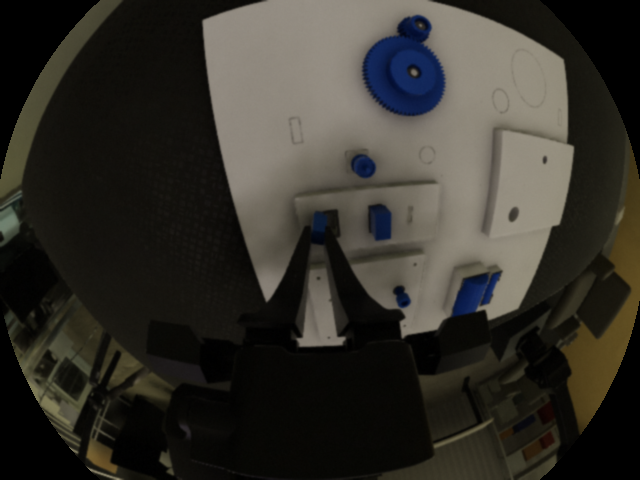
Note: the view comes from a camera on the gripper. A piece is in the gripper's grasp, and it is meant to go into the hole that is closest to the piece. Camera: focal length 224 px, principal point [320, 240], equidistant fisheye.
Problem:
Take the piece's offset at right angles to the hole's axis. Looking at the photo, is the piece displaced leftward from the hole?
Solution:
Yes
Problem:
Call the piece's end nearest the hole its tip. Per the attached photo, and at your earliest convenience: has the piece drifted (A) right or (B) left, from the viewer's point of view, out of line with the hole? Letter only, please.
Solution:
B
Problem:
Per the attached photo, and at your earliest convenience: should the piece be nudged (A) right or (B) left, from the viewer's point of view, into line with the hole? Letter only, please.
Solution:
A
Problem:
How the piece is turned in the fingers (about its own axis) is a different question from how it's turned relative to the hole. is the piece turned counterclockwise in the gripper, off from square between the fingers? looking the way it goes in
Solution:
no
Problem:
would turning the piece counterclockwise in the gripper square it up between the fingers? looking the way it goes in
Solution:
yes
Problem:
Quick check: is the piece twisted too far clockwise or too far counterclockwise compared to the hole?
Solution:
clockwise
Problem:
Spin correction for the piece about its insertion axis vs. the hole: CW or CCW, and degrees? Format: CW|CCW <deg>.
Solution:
CCW 19.0
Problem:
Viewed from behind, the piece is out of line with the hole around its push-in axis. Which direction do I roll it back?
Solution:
Counterclockwise
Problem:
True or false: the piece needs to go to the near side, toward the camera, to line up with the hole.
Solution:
False
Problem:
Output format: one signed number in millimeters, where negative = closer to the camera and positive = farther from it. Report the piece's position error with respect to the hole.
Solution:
-4
